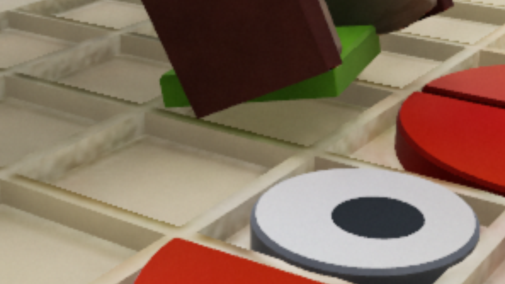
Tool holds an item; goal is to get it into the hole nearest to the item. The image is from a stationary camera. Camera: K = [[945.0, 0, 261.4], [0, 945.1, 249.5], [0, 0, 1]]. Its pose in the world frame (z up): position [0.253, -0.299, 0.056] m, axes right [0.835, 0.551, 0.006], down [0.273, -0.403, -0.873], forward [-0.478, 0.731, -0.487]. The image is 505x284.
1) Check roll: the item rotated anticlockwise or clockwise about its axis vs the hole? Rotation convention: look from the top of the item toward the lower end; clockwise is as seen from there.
anticlockwise
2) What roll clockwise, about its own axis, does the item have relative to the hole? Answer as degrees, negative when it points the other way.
-14
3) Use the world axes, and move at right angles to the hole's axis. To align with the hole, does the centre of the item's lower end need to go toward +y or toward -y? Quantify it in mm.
+y, 0.3 mm
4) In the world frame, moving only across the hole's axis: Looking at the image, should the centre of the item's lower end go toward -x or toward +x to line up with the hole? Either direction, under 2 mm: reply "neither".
neither
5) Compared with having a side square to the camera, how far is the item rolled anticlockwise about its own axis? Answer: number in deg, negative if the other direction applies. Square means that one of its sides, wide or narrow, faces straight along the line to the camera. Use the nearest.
-21
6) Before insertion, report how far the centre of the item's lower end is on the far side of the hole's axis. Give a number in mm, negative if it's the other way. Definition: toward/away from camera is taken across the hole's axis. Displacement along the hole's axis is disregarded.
-0.4
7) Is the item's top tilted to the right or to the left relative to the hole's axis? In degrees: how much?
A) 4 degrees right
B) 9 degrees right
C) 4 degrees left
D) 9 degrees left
D
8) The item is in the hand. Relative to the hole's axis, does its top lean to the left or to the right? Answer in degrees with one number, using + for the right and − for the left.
-9
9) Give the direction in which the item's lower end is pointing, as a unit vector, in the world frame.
[0.19, 0.00, -0.98]
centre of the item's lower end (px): (277, 78)
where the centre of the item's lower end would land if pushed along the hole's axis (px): (276, 100)
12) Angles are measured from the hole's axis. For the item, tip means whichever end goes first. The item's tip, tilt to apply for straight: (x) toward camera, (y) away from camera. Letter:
y
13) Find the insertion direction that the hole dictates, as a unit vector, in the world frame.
[0.00, 0.00, -1.00]
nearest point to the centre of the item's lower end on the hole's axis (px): (277, 77)
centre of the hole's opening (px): (277, 99)
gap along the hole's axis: 3.5 mm
